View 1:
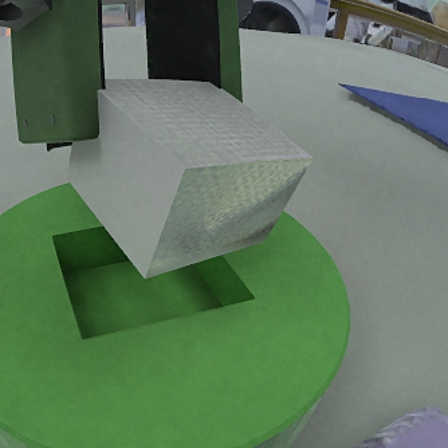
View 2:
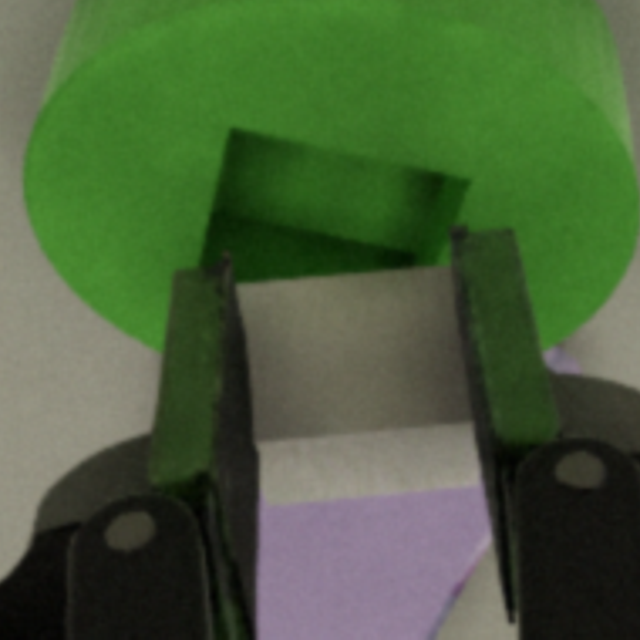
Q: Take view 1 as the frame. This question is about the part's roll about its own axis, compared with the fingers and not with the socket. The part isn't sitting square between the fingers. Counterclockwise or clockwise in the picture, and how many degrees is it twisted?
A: Clockwise, 3°

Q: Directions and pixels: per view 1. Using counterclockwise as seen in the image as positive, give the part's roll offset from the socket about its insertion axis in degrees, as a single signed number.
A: 16

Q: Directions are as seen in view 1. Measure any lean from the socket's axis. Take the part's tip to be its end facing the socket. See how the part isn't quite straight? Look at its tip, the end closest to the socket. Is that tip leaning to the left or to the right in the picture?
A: Left

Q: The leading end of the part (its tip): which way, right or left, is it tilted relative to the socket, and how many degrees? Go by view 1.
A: Left, 14°

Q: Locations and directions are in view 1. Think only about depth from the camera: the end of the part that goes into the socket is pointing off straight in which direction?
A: Away from the camera

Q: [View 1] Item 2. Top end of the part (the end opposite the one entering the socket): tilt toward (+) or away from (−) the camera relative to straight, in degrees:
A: 6°

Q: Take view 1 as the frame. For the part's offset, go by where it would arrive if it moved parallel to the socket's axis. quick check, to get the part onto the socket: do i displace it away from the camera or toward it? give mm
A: toward the camera, 0.7 mm

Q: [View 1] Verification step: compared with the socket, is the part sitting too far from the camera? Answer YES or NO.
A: YES

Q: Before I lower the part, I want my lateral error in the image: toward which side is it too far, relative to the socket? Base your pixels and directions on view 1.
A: The right.

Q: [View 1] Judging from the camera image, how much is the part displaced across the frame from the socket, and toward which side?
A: 4.5 mm toward the right
